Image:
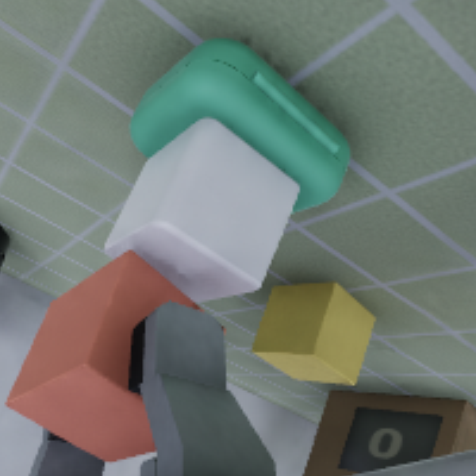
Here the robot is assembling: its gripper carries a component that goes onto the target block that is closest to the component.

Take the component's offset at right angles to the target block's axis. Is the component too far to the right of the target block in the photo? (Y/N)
N

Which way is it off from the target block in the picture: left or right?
Left

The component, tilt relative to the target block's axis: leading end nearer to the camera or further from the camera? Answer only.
further

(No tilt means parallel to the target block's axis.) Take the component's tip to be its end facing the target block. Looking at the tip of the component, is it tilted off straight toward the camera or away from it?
Away

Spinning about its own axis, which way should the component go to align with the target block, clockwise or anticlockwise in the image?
It should go anticlockwise.

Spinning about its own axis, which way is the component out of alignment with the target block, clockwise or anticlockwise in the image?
It's out clockwise.

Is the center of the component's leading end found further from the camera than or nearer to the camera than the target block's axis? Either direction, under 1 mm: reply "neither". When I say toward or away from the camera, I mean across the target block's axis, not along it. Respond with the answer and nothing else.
further

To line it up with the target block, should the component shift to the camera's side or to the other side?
the camera's side

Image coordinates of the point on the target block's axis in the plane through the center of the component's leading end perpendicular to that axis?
(163, 309)

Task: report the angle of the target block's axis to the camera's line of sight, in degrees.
69

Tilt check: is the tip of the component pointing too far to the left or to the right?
left

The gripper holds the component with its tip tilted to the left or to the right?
The tip is tilted to the left.

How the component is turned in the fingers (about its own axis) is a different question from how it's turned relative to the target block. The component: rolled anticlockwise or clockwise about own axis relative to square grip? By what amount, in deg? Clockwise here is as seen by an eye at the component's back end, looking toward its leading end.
10 deg clockwise

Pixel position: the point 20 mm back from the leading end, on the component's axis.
(118, 375)

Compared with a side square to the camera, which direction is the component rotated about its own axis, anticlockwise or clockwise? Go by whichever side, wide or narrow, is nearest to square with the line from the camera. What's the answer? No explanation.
clockwise

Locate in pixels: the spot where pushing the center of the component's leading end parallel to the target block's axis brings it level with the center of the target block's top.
(150, 279)

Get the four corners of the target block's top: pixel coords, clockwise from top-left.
(97, 252), (156, 221), (269, 291), (193, 305)

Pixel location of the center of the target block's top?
(178, 270)

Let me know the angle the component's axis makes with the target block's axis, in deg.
22
